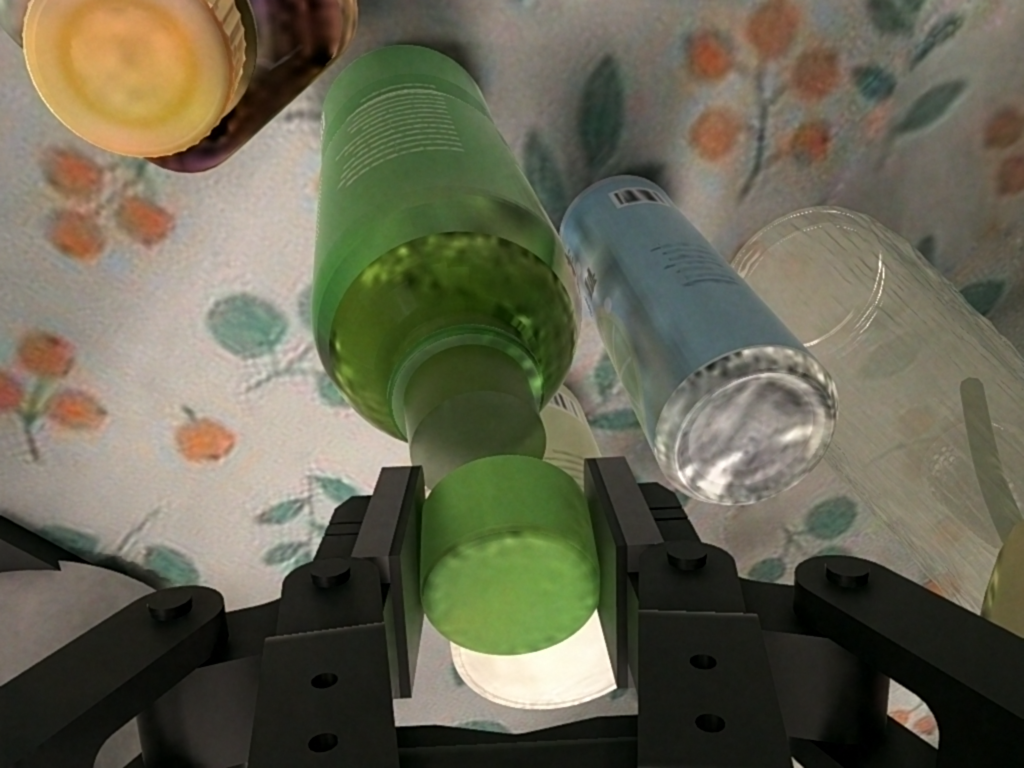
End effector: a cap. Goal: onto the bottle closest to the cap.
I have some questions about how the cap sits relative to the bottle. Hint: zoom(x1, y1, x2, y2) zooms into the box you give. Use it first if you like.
zoom(310, 320, 650, 660)
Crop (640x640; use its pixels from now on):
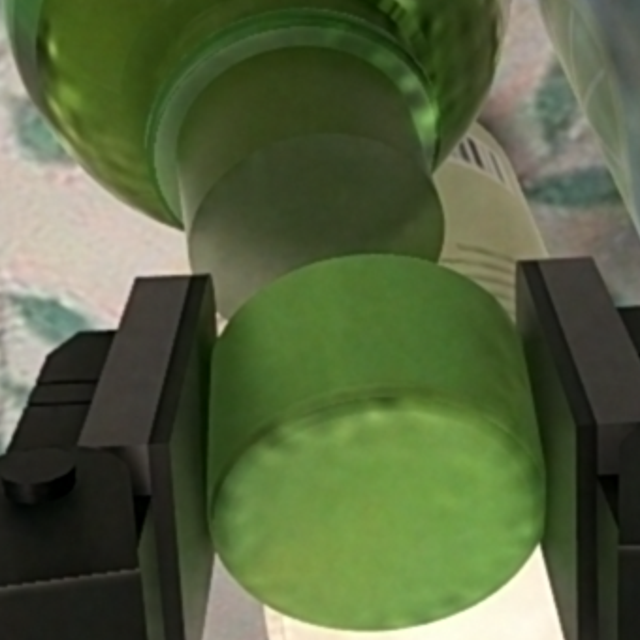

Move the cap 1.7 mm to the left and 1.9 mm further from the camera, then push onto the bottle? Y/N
No. That move goes the wrong way. Tilt the cap's tail end 6° to the right, pivoting on its leading end. Shift the cap 1.7 mm to the left and 1.9 mm nearer to the camera. Then push it straight on.

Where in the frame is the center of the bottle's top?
(317, 242)

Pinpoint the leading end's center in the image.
(367, 378)

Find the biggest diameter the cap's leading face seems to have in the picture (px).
318

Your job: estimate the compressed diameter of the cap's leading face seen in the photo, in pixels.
237

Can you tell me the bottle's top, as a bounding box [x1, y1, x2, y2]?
[188, 134, 445, 343]

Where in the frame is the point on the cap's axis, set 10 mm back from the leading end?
(374, 456)

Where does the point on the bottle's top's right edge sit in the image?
(444, 212)

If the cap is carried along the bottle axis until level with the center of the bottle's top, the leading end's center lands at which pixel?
(337, 253)

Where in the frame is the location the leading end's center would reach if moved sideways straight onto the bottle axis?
(345, 366)

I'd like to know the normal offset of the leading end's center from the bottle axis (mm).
2.6
